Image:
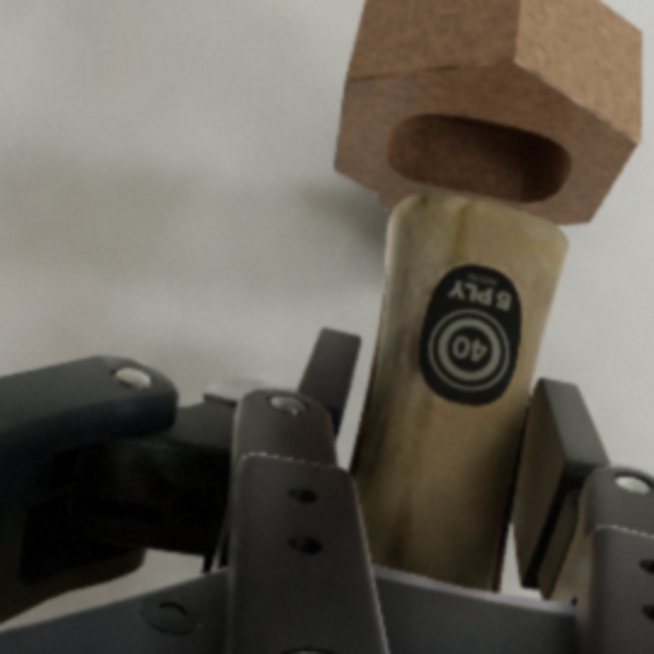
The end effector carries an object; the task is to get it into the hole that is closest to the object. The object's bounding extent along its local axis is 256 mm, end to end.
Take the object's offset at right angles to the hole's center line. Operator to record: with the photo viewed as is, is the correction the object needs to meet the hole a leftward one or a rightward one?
Leftward
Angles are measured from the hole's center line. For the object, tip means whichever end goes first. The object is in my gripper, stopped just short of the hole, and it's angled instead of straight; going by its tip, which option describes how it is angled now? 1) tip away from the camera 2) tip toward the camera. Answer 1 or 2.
1
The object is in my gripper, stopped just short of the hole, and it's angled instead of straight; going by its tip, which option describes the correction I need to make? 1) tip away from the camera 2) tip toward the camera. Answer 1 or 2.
2
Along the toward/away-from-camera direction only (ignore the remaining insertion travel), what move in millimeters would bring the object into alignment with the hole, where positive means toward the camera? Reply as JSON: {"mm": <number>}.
{"mm": 4.8}
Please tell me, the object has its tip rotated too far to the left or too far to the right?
Too far to the right.
